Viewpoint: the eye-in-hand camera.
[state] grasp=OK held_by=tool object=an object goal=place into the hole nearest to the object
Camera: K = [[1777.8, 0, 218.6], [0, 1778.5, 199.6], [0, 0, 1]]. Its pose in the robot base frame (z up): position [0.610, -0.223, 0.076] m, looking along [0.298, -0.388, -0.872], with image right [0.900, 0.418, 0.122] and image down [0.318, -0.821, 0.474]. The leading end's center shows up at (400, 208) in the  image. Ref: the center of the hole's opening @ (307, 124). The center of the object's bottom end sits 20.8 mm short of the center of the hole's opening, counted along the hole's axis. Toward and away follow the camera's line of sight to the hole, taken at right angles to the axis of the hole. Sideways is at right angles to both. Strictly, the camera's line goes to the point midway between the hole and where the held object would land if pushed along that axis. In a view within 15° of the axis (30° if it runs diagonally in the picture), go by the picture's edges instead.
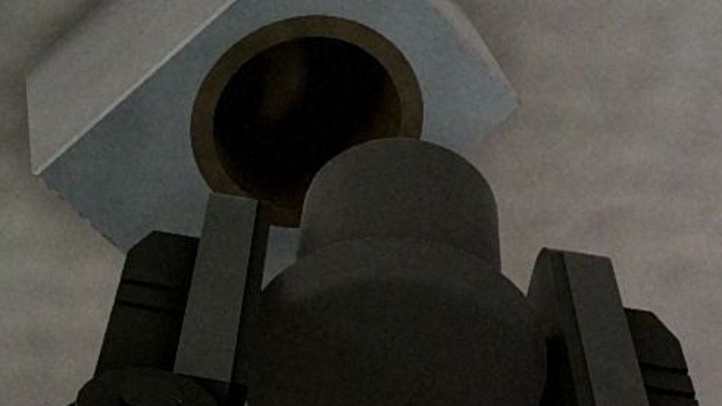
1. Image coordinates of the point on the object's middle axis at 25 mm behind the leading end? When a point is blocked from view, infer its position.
(392, 369)

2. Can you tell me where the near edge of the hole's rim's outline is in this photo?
(274, 44)

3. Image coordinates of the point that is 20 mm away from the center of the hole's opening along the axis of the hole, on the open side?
(337, 204)

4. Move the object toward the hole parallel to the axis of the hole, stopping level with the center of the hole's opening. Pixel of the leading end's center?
(363, 125)

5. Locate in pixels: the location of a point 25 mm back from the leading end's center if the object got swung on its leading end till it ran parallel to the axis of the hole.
(454, 329)

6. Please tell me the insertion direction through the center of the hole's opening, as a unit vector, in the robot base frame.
[0.00, 0.00, -1.00]

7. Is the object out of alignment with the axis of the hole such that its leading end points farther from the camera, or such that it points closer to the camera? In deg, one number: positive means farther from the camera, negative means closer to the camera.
-6

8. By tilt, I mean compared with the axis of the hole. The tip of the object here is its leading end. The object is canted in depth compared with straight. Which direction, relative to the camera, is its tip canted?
Toward the camera

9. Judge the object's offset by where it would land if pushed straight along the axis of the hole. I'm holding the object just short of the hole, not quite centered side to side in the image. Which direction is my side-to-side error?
Rightward.

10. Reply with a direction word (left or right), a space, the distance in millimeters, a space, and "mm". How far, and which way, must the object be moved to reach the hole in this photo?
left 6.2 mm

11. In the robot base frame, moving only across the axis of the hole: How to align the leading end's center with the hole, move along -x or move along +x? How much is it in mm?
-x, 6.5 mm

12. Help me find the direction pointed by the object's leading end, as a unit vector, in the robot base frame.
[0.12, 0.28, -0.95]

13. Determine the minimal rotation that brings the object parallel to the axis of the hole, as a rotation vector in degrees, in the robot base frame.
[-16, 7, 0]

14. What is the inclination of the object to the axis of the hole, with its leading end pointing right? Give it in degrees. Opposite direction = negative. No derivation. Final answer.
16

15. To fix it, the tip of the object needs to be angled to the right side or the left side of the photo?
It needs to be angled to the left side.

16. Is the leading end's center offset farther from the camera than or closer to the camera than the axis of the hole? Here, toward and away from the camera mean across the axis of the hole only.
Farther

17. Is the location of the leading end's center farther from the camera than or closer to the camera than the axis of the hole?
Farther
